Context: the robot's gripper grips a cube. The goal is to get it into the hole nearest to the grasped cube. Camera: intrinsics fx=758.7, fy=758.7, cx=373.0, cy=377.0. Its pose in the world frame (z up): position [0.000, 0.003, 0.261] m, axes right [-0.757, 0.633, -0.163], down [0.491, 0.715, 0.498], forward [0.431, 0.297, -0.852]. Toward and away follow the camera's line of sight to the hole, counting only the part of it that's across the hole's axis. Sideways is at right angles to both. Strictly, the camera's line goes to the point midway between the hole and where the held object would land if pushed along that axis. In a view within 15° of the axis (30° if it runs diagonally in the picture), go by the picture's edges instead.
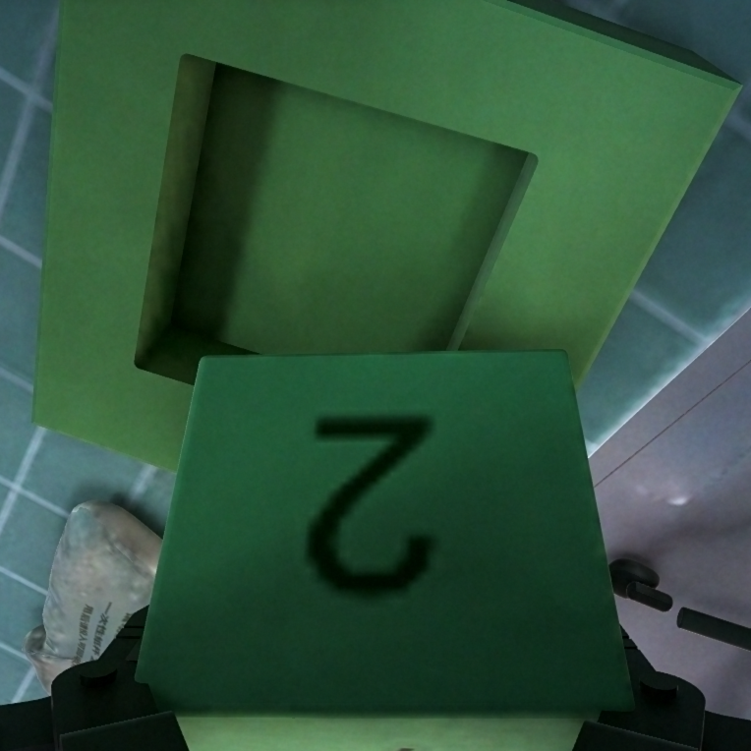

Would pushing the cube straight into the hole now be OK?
Not yet. Swing the cube's rear end 15° to the left and 17° nearer to the camera, pivoting on its leading end. Twist it 14° clockwise, as seen from its rear end. Shift the cube 28.4 mm to the left and 25.5 mm nearer to the camera. Then guide it straight in.

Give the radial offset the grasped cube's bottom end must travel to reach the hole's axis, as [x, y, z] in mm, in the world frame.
[-7.9, -37.4, 0.0]

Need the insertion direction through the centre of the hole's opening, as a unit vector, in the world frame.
[0.00, 0.00, -1.00]

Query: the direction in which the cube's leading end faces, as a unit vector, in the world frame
[-0.13, -0.36, -0.92]

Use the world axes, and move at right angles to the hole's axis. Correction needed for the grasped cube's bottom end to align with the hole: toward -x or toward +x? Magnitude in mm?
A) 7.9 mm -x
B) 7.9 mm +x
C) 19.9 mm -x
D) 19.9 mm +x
A

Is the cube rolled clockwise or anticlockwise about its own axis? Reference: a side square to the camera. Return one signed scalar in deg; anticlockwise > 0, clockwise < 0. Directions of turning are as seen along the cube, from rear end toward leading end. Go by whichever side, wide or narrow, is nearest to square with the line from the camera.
-1

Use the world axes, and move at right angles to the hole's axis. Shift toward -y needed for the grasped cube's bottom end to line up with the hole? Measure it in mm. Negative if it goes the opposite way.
37.4

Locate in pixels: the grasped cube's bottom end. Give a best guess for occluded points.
(378, 454)

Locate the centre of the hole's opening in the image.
(312, 274)

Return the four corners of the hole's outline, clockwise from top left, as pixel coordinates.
(183, 31), (539, 158), (411, 462), (133, 365)

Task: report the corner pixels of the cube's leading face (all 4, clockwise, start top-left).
(195, 338), (568, 345), (506, 535), (245, 530)

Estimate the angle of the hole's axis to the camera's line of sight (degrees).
26°

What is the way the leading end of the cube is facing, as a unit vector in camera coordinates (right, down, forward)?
[0.02, -0.78, 0.62]

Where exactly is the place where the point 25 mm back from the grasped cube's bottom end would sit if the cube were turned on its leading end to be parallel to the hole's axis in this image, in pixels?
(358, 530)

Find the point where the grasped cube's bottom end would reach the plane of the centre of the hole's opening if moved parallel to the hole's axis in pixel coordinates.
(390, 409)
